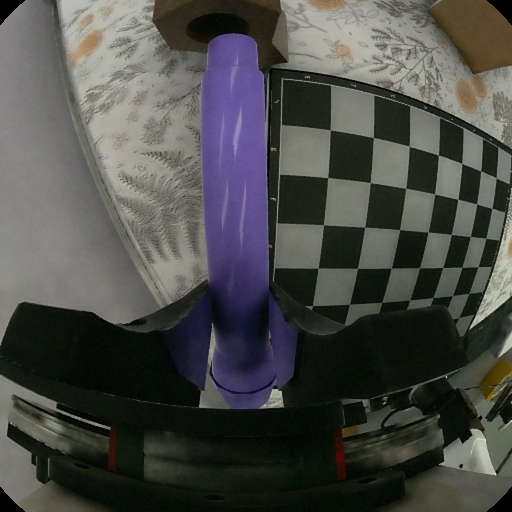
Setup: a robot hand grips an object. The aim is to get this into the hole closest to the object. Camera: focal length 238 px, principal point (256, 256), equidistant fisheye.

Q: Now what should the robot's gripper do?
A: Move the object 7.8 mm to the left and 6.8 mm away from the viewer. Then push it straight in.
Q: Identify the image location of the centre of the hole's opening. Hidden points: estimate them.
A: (217, 30)
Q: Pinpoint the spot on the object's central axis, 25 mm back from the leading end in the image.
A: (232, 84)
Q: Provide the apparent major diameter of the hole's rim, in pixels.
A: 64 px
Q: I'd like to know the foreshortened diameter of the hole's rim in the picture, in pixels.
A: 31 px
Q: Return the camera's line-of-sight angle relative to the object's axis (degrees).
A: 59.4 deg
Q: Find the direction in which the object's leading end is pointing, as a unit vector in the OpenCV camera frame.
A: [-0.02, -0.94, -0.35]
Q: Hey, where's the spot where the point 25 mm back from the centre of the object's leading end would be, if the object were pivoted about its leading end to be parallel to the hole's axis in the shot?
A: (232, 84)
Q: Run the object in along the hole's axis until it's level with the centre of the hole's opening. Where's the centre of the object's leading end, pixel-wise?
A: (232, 23)
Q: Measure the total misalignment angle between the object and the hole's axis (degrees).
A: 0.6 deg
